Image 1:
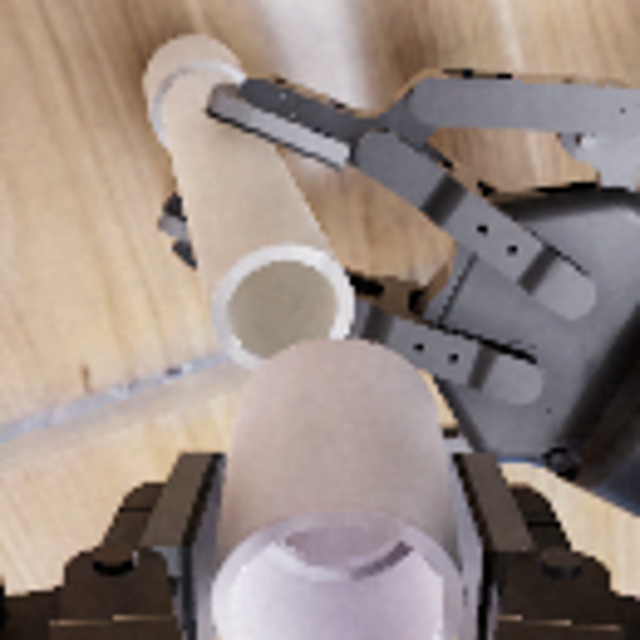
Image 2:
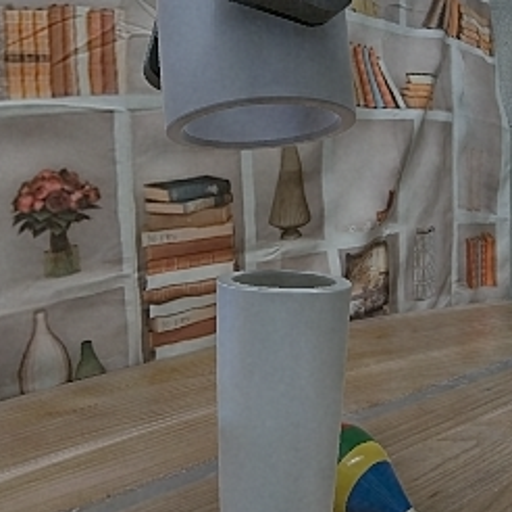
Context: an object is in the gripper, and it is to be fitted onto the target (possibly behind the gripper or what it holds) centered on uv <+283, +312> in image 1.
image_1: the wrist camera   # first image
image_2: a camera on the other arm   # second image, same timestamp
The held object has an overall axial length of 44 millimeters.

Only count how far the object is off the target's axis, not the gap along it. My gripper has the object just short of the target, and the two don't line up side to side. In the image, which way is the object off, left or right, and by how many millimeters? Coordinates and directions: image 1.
Right, 1.6 mm
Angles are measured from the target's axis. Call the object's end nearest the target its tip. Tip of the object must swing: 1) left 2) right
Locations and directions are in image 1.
1
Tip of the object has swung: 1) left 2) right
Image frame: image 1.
2
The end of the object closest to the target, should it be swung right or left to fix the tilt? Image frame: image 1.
It should be swung left.
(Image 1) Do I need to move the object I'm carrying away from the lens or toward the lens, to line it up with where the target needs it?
I need to move it toward the lens.
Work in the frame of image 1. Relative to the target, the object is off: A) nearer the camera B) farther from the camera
B
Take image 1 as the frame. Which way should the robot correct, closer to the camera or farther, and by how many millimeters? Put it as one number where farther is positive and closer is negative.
-7.8 mm
